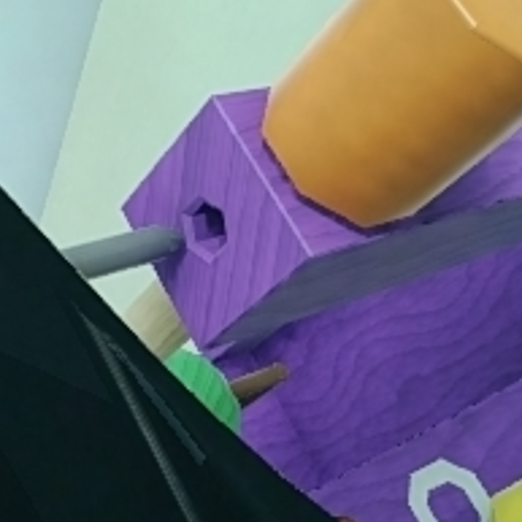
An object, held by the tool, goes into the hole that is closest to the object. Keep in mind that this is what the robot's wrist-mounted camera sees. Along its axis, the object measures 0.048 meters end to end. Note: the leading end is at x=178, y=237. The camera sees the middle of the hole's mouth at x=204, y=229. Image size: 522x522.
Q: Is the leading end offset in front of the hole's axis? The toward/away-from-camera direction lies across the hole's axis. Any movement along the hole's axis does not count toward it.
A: no
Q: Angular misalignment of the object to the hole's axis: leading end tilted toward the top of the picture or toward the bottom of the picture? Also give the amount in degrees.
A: 1° up
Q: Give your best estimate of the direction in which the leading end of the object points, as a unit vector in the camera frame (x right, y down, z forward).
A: [0.83, -0.19, 0.53]
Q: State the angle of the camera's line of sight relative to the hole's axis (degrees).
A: 48
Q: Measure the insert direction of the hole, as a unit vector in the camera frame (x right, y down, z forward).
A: [0.83, -0.18, 0.53]
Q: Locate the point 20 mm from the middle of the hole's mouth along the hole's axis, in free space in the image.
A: x=67, y=264
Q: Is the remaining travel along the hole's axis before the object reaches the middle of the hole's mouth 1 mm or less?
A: yes
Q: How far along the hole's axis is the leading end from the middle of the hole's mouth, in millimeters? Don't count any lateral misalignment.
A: 0.5 mm
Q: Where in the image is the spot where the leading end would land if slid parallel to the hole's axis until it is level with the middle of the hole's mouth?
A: x=181, y=236
